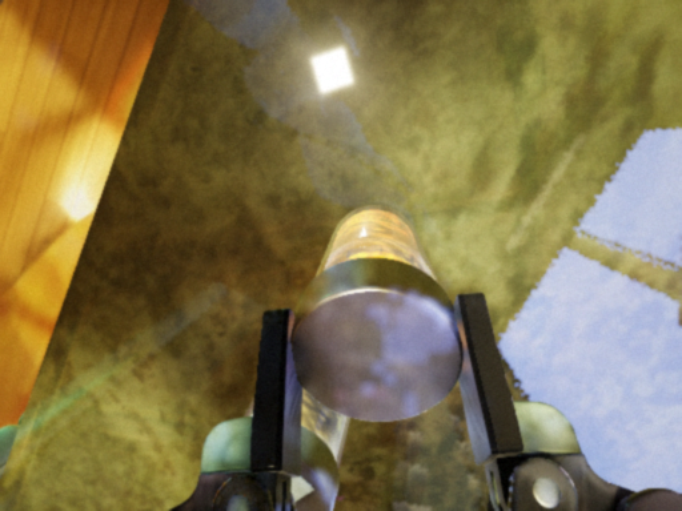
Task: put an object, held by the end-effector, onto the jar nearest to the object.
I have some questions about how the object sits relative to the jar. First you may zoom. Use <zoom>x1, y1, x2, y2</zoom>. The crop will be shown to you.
<zoom>240, 200, 540, 500</zoom>
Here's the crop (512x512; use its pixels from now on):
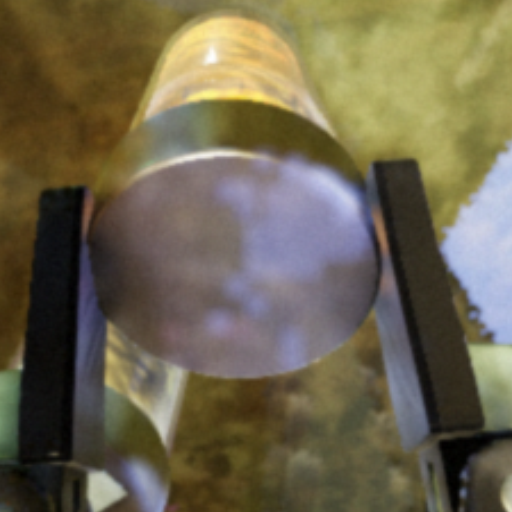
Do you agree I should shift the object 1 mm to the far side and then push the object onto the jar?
No. That move goes the wrong way. Swing the object's rear end 2 deg left and 16 deg to the near side, pivoting on its leading end. Shift the object 1 mm to the near side. Then guide it straight on.
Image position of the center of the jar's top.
(230, 197)
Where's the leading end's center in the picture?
(229, 219)
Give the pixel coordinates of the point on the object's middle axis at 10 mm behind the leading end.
(228, 260)
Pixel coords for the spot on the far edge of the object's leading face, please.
(218, 319)
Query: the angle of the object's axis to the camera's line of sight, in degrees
39 deg
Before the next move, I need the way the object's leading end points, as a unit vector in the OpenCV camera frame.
[0.09, -0.48, 0.87]
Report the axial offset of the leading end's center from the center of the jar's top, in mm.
8 mm
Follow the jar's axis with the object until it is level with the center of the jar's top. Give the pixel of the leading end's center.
(230, 201)
